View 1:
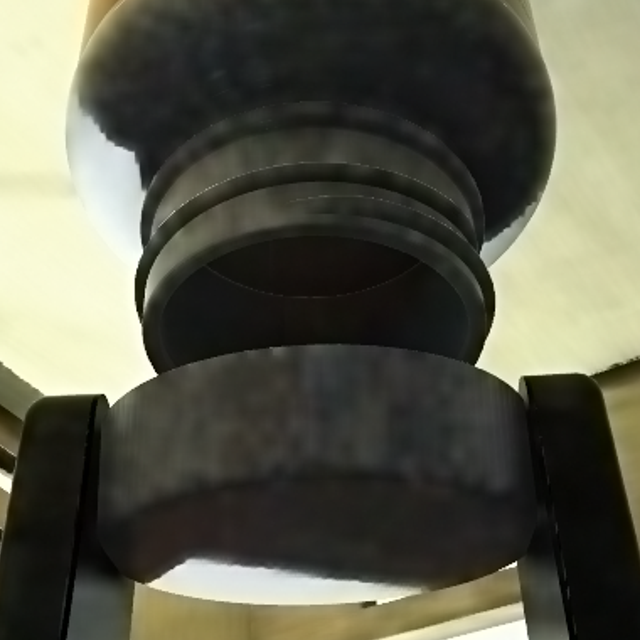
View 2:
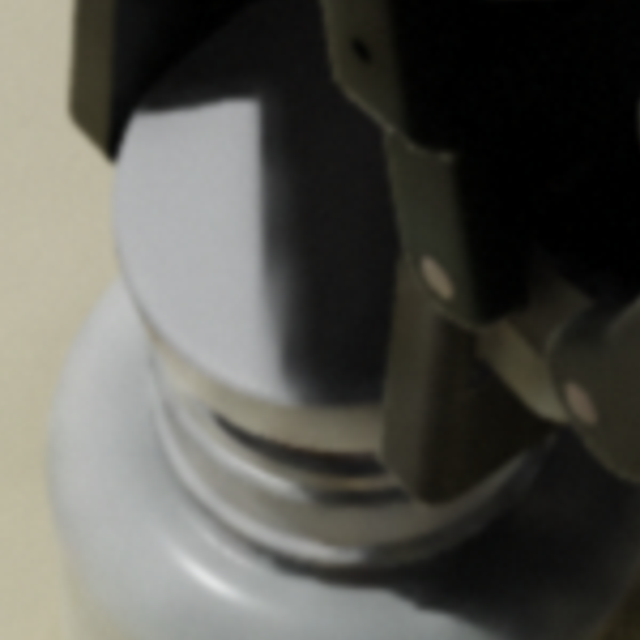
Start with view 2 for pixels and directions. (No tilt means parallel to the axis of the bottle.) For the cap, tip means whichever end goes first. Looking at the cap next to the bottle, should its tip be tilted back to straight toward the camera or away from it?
Its tip should be tilted back toward the camera.
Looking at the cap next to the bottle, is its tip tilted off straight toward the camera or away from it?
Its tip is tilted off away from the camera.
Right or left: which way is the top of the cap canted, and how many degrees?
Left, 9 degrees
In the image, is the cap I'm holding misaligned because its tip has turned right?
Yes
